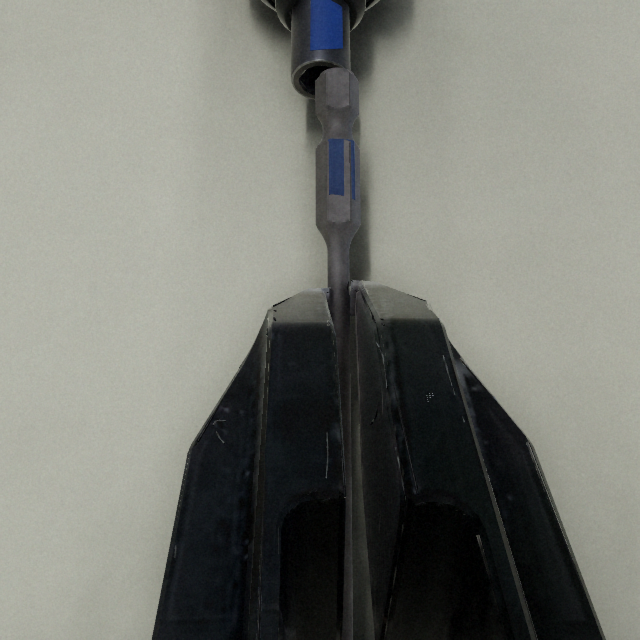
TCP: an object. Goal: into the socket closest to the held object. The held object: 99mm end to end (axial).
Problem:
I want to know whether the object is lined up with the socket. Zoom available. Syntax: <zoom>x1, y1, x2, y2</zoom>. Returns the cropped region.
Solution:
<zoom>150, 0, 510, 360</zoom>
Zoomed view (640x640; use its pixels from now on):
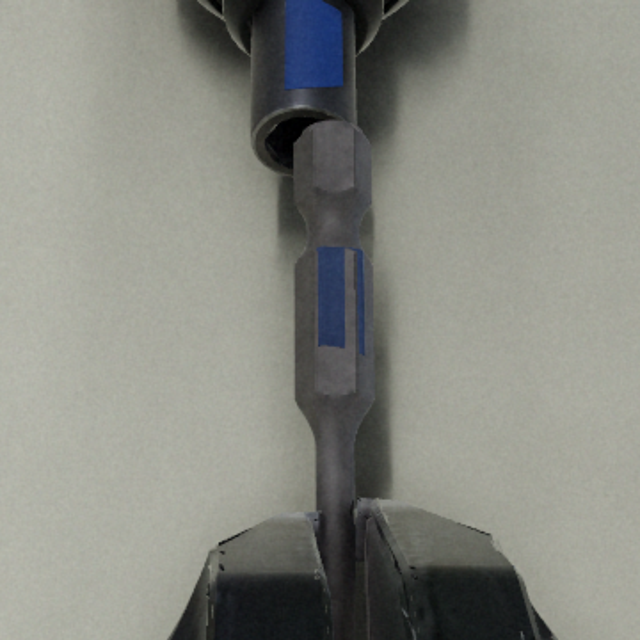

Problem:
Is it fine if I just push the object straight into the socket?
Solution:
Not yet. Tilt the object's rear end 12.4° toward the camera, pivoting on its leading end. Move the object 2.7 mm left and 5.1 mm away from the camera. Then guide it straight in.

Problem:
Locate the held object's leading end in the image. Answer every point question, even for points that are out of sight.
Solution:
(332, 134)

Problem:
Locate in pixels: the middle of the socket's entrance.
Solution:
(303, 144)

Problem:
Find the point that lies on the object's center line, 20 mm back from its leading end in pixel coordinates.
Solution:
(334, 343)

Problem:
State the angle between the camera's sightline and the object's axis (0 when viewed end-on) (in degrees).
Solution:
61.6

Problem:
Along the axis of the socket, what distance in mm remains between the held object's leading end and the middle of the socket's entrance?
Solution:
3.2 mm

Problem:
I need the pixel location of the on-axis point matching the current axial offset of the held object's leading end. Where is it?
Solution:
(303, 171)

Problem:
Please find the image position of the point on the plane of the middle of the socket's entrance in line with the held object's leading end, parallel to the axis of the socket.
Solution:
(332, 106)

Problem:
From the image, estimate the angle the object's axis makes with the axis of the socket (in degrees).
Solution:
12.4
